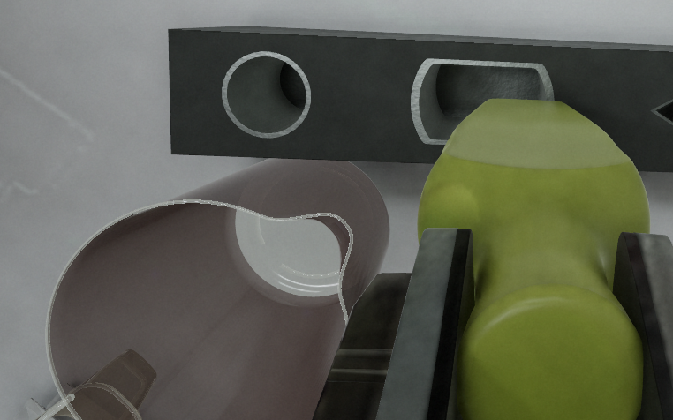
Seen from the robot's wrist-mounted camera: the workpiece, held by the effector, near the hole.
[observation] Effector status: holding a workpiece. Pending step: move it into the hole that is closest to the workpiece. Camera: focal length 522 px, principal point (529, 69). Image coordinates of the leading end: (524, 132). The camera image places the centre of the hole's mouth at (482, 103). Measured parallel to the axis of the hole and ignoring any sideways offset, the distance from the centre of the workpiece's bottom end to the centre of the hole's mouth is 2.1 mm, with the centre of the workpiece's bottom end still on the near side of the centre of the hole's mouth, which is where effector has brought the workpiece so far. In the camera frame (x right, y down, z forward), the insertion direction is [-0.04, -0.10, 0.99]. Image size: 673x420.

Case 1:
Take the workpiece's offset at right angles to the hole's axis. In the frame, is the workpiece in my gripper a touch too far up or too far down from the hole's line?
down

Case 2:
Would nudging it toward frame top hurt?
No
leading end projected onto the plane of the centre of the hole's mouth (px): (524, 130)

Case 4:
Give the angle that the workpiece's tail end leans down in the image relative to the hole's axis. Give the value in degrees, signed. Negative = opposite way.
0
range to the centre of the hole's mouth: 17.7 cm
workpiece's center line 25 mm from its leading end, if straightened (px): (526, 151)
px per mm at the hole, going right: 3.0
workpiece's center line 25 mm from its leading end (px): (526, 151)
